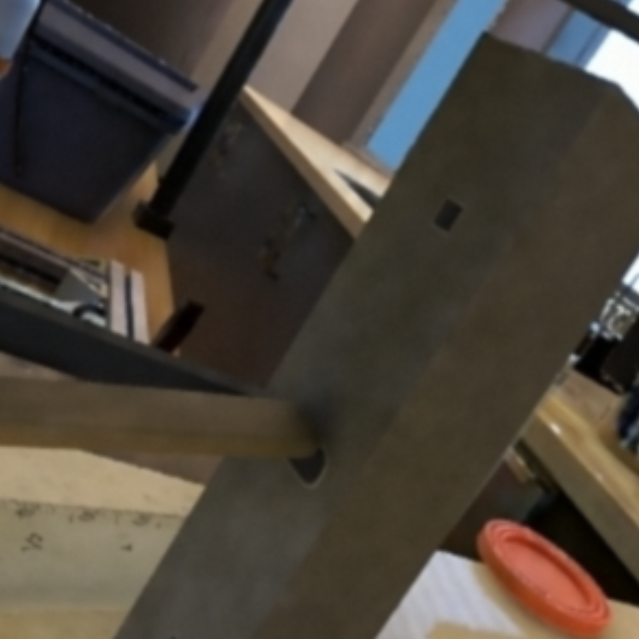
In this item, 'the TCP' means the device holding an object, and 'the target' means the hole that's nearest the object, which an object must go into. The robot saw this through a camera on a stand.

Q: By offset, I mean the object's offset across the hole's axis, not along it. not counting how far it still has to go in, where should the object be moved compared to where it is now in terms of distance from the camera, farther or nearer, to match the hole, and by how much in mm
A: farther, 1 mm
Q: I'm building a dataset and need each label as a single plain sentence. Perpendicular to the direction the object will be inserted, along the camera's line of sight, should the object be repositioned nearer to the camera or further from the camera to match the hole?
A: It should be repositioned further from the camera.
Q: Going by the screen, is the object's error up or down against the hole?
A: The error is up on the screen.
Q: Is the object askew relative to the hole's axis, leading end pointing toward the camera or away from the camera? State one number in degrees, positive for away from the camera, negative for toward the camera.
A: -3
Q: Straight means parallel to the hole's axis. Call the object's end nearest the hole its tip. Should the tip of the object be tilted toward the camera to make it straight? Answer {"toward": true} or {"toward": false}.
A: {"toward": false}
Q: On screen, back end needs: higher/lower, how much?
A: Higher, 9°
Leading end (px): (308, 429)
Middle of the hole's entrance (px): (300, 448)
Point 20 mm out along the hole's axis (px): (206, 427)
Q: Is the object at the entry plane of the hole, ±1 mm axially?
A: Yes
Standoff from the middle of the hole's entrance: 0 mm
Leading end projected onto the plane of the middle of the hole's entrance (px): (309, 430)
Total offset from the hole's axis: 4 mm
